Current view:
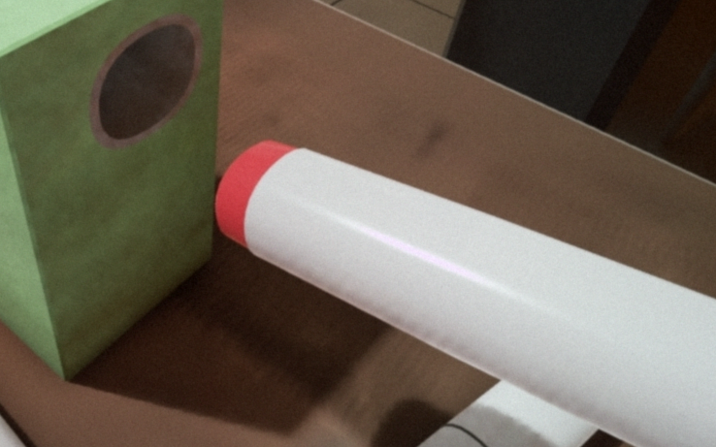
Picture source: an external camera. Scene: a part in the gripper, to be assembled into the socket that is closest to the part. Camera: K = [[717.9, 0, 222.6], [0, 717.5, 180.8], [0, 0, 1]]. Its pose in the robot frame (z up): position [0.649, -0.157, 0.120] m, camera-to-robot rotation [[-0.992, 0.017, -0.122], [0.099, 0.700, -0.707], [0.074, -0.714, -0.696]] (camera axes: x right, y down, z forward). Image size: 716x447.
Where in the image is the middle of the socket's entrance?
(149,83)
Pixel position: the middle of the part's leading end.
(246,186)
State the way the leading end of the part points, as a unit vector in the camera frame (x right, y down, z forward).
[-0.77, -0.34, 0.54]
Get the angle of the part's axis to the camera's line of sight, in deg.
59.5°
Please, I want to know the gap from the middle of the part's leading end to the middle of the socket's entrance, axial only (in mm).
21.2 mm
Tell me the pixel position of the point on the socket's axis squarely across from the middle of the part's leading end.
(262,154)
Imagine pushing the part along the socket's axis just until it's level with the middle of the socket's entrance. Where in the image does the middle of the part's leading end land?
(136,113)
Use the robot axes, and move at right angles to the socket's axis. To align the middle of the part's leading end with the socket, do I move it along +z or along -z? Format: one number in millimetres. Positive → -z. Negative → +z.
-4.1
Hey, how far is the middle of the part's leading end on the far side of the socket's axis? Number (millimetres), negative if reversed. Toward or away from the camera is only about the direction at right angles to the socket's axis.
1.3
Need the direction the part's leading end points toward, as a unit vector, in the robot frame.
[0.70, -0.69, -0.19]
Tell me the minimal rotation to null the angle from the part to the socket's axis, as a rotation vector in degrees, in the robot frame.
[-8, -7, -2]
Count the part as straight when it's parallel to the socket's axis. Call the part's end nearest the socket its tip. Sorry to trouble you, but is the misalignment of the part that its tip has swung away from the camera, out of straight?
Yes
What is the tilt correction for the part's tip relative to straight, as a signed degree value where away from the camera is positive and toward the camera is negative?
-6.7°
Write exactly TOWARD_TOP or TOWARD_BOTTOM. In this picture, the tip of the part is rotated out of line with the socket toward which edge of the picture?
TOWARD_BOTTOM
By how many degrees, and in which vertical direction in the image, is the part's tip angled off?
8.9° down
